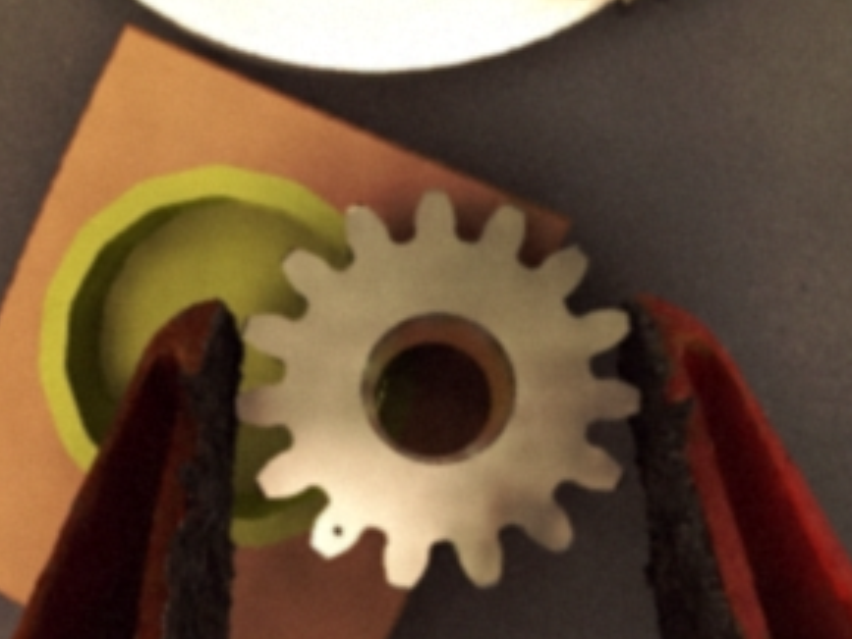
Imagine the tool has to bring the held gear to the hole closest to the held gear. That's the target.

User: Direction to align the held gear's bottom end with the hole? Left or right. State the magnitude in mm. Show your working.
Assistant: Leading end at (433, 399), hole at (219, 361)
Gap along the axis ≈ 6.8 mm
Pushed straight in, it lands at (431, 391)
Its miss has a component of 213.5 px right
Scale that way ≈ 7.34 px/mm
Offset = 213.5 / 7.34 = 29.1 mm
Answer: 29.1 mm left
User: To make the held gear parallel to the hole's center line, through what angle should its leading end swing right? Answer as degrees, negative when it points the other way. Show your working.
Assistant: Leading end at (433, 399)
20 mm back along its center line: (437, 391)
If it were straight, that would be at (438, 428)
The difference has a component of 0.5 px left
At about 9.41 px/mm, that's 0.5 / 9.41 = 0.1 mm
Its tail end leans asin(0.1 / 20) = 0° that way
Answer: 0
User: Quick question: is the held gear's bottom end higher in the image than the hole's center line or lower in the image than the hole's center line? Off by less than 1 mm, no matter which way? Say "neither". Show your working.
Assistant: Leading end at (433, 399), hole at (219, 361)
Gap along the axis ≈ 6.8 mm
Pushed straight in, it lands at (431, 391)
Its miss has a component of 25.3 px down in the image
Scale that way ≈ 7.2 px/mm
Offset = 25.3 / 7.2 = 3.5 mm
Answer: lower
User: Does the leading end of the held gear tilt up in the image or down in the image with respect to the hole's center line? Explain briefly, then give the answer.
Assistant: Leading end at (433, 399)
20 mm back along its center line: (437, 391)
If it were straight, that would be at (438, 428)
The difference has a component of 36.6 px up in the image
At about 9.08 px/mm, that's 36.6 / 9.08 = 4.0 mm
Its tail end leans asin(4.0 / 20) = 12° that way, so its leading end points down in the image
Answer: down
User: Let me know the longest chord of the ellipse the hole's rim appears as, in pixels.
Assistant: 329
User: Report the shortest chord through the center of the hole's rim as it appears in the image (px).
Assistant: 311
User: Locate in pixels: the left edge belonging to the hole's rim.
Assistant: (64, 350)
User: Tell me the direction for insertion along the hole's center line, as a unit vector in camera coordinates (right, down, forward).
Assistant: [-0.08, 0.18, 0.98]
